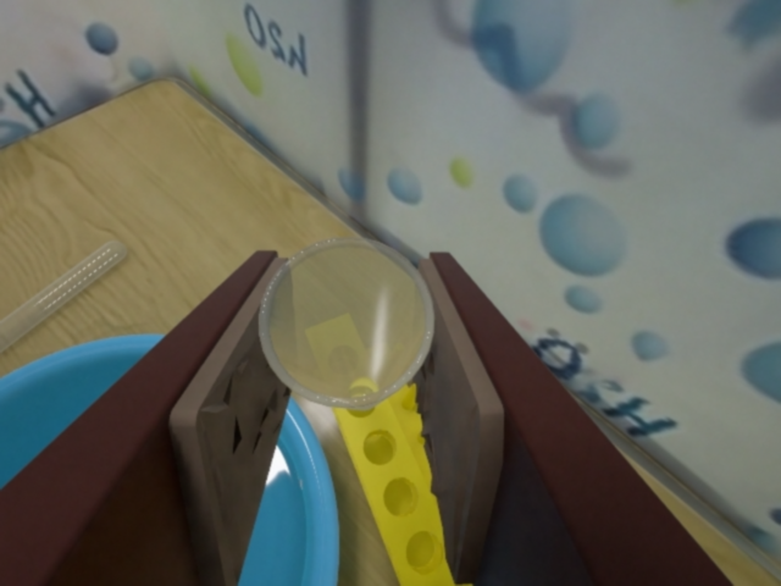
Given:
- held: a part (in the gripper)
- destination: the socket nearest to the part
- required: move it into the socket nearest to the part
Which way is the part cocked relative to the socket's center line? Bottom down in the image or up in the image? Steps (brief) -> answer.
Bottom at (364, 393)
50 mm back along its center line: (363, 389)
If it were straight, that would be at (366, 369)
The difference has a component of 19.1 px down in the image
At about 2.05 px/mm, that's 19.1 / 2.05 = 9.3 mm
Its top leans asin(9.3 / 50) = 11° that way, so its bottom points up in the image
Answer: Up
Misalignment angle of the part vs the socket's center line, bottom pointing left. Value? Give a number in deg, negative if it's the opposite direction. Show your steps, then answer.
Bottom at (364, 393)
50 mm back along its center line: (363, 389)
If it were straight, that would be at (366, 369)
The difference has a component of 2.5 px left
At about 2.07 px/mm, that's 2.5 / 2.07 = 1.2 mm
Its top leans asin(1.2 / 50) = 1° that way, so its bottom points right
Answer: -1
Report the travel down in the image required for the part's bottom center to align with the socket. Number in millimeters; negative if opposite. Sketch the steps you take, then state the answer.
Bottom at (364, 393), socket at (360, 401)
Gap along the axis ≈ 32.9 mm
Pushed straight in, it lands at (363, 405)
Its miss has a component of 3.9 px down in the image
Scale that way ≈ 1.5 px/mm
Offset = 3.9 / 1.5 = 2.6 mm
Answer: -2.6
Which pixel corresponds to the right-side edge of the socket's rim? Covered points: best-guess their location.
(376, 401)
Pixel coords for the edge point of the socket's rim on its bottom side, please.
(360, 417)
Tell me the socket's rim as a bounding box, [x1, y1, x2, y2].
[344, 385, 376, 417]
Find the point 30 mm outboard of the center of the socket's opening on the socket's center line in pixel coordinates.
(361, 390)
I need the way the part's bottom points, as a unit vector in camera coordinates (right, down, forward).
[-0.05, 0.29, 0.96]
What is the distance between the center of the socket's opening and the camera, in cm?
27.5 cm
